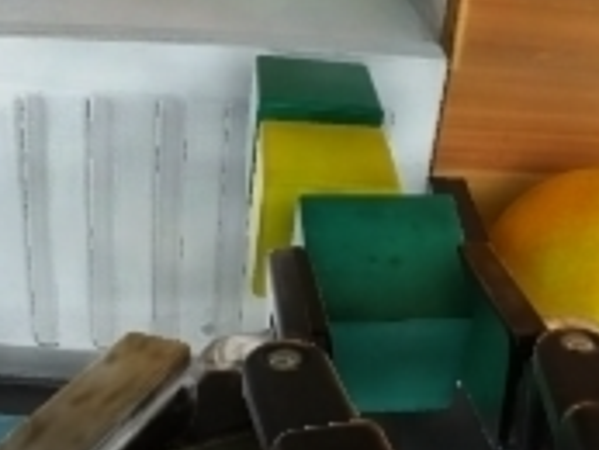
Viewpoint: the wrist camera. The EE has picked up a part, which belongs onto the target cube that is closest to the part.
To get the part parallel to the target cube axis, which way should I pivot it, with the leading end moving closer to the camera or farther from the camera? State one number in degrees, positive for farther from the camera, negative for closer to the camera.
+14.0

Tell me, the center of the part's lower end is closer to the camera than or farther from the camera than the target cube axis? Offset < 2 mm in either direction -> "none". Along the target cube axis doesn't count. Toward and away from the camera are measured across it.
Closer

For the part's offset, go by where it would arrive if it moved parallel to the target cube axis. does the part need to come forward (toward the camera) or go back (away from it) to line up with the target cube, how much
back, 7.2 mm

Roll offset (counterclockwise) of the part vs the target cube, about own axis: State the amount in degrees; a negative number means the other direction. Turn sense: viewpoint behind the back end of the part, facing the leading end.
+2.2

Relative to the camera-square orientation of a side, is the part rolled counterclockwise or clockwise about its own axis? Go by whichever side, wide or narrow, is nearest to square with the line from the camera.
Clockwise
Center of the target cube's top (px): (325, 247)
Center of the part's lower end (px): (365, 245)
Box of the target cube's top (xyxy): [251, 184, 404, 305]
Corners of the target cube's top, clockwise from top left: (263, 184), (404, 191), (382, 305), (251, 300)
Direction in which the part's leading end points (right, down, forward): [-0.05, -0.69, 0.72]
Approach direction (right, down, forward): [-0.03, -0.50, 0.87]
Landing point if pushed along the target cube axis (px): (358, 212)
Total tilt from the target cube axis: 14.1 deg
